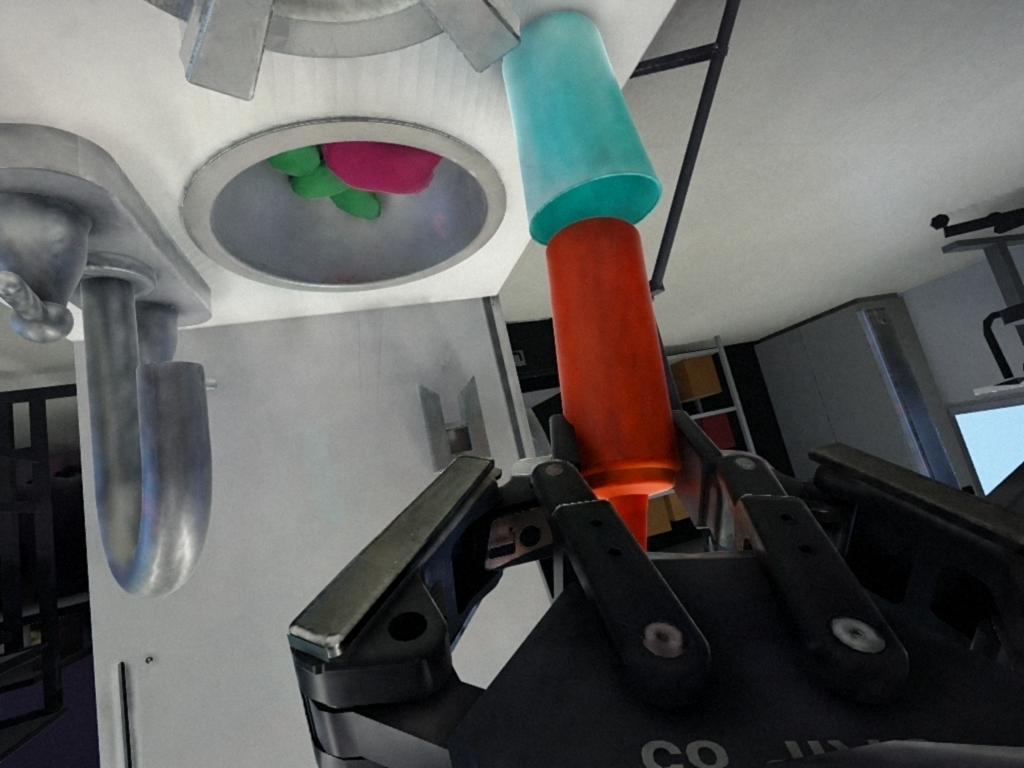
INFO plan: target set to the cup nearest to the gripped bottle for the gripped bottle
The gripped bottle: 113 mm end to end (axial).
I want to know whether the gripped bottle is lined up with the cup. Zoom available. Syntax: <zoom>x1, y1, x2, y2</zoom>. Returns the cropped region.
<zoom>320, 80, 870, 630</zoom>
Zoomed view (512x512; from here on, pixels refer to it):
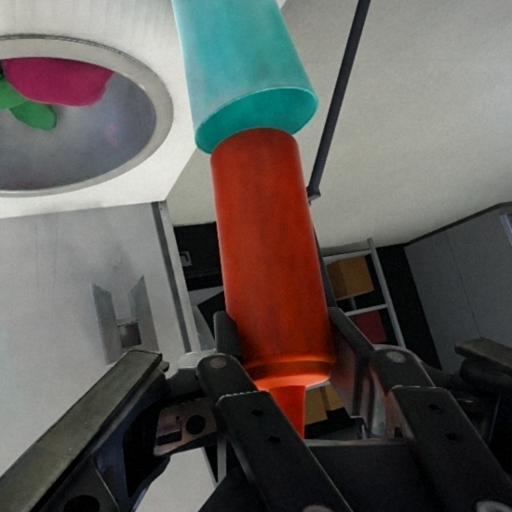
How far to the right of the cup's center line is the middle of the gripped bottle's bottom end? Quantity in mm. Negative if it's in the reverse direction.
-3.8
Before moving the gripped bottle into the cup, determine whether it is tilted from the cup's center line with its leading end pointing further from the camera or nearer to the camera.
further
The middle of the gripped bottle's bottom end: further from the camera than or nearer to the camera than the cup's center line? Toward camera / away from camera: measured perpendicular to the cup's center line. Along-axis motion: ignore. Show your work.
Leading end at (253, 154), cup at (255, 125)
Gap along the axis ≈ 6.8 mm
Pushed straight in, it lands at (249, 139)
Its miss has a component of 11.0 px further from the camera
Scale that way ≈ 1.11 px/mm
Offset = 11.0 / 1.11 = 9.9 mm
Answer: further
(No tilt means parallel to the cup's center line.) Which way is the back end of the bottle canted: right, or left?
It's canted left.
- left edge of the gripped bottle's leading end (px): (211, 164)
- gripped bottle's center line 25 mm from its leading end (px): (260, 208)
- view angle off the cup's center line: 64°
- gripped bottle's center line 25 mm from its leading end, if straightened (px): (269, 212)
